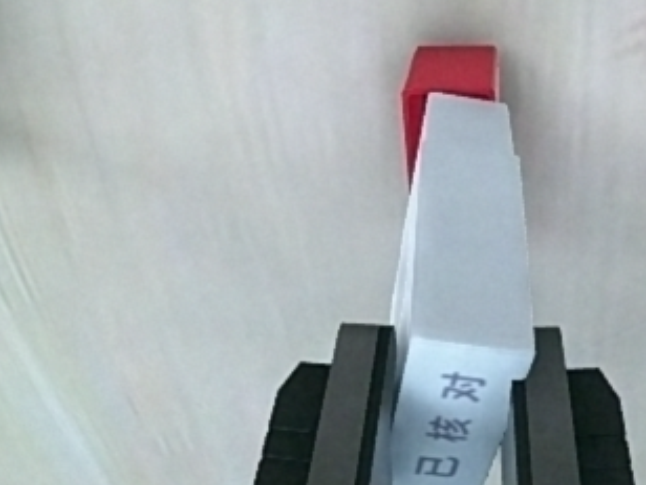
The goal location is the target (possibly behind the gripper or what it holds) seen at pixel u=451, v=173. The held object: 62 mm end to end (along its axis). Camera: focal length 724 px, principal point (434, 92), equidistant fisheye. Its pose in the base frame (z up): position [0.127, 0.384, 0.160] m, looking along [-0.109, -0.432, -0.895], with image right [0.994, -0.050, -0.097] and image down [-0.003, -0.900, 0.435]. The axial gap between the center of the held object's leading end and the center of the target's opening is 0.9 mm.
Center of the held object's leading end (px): (452, 175)
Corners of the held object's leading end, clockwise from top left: (429, 91), (508, 104), (473, 249), (402, 239)
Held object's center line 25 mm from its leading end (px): (451, 255)
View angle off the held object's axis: 32°
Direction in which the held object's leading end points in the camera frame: [0.03, -0.43, 0.90]
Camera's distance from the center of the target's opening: 14.2 cm
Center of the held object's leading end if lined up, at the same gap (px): (451, 176)
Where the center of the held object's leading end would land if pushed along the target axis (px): (452, 173)

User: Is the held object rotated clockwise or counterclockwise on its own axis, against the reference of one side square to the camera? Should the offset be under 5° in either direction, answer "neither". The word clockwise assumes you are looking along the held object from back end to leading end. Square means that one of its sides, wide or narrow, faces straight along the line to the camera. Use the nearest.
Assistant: Clockwise

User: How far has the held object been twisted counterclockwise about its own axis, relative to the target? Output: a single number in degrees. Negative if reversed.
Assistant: -12

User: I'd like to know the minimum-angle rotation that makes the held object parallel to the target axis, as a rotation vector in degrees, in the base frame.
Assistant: [0, -4, 0]

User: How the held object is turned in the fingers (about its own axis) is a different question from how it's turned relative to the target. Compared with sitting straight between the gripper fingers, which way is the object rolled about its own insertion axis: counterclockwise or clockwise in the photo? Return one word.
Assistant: clockwise

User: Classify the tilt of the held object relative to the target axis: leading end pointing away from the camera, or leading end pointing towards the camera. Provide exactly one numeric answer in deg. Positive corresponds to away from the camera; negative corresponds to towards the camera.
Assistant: 1

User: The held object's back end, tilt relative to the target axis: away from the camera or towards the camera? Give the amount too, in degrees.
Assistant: 1° towards

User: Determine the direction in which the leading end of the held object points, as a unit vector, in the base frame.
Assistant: [-0.07, 0.00, -1.00]
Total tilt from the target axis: 4°
